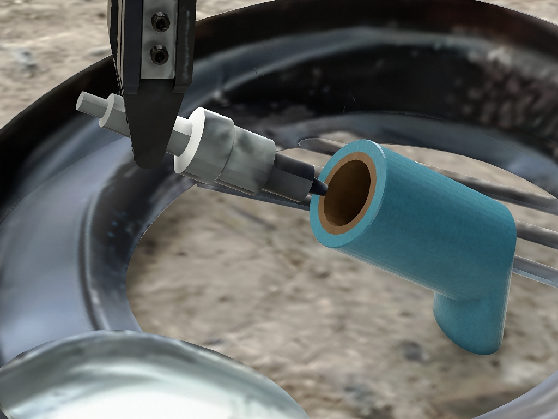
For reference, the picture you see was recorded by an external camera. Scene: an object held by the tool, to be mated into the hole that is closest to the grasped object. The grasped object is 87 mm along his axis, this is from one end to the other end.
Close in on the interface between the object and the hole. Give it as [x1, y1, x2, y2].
[110, 40, 400, 330]
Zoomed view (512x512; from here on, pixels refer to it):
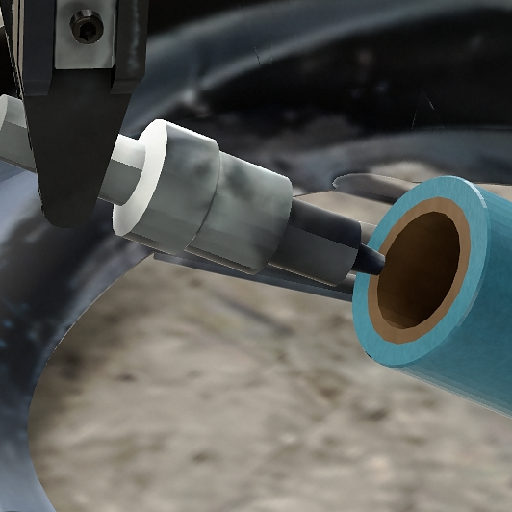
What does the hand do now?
Swing the object's tail end 3 deg toward the top of the picture and 10 deg toward the viewer, pivoting on its leading end. Shift the object 2 mm toward the top of the picture and 4 mm toward the viewer. Then slide it straight in.
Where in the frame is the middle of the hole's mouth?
(418, 270)
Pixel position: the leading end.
(380, 265)
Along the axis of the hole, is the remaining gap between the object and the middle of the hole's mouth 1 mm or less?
No
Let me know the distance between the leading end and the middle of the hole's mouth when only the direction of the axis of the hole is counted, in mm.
6
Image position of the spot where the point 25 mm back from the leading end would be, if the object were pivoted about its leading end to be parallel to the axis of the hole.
(275, 219)
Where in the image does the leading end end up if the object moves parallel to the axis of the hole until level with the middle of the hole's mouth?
(402, 275)
